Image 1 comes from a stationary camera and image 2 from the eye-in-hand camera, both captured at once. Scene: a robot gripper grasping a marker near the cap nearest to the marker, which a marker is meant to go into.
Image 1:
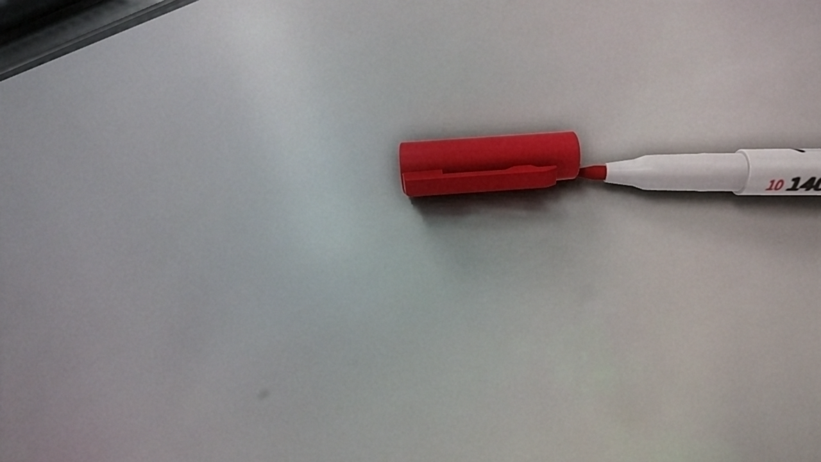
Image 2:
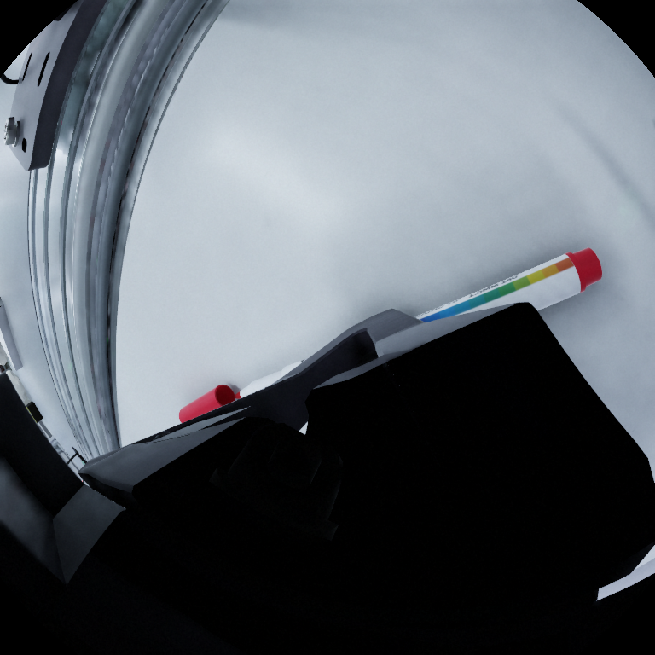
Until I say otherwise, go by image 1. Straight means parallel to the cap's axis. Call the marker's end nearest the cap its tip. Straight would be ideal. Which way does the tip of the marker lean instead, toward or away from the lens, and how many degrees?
Away from the lens, 6.3°
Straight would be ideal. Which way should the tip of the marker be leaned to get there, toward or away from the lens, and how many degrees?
Toward the lens, 6.3°
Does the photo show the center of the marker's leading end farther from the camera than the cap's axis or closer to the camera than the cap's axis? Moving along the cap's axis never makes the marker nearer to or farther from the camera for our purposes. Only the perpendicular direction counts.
Farther
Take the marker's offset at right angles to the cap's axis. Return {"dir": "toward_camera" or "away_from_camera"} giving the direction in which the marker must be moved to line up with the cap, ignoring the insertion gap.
{"dir": "toward_camera"}
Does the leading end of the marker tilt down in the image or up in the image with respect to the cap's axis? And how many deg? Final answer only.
Up, 4.3°
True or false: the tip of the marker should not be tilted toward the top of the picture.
True
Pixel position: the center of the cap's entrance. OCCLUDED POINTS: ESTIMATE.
(573, 154)
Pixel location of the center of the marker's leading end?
(575, 172)
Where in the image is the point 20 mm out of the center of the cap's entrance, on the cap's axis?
(662, 147)
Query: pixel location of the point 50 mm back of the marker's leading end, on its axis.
(811, 171)
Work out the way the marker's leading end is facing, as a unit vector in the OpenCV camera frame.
[-0.99, -0.01, 0.15]
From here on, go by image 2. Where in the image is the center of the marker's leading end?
(235, 396)
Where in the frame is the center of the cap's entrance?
(225, 396)
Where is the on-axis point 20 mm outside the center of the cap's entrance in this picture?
(251, 380)
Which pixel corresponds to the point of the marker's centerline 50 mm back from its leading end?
(322, 368)
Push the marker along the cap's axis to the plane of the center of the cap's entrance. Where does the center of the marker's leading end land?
(234, 397)
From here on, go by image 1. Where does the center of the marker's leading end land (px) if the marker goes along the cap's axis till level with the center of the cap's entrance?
(571, 173)
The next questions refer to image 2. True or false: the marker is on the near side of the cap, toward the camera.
False
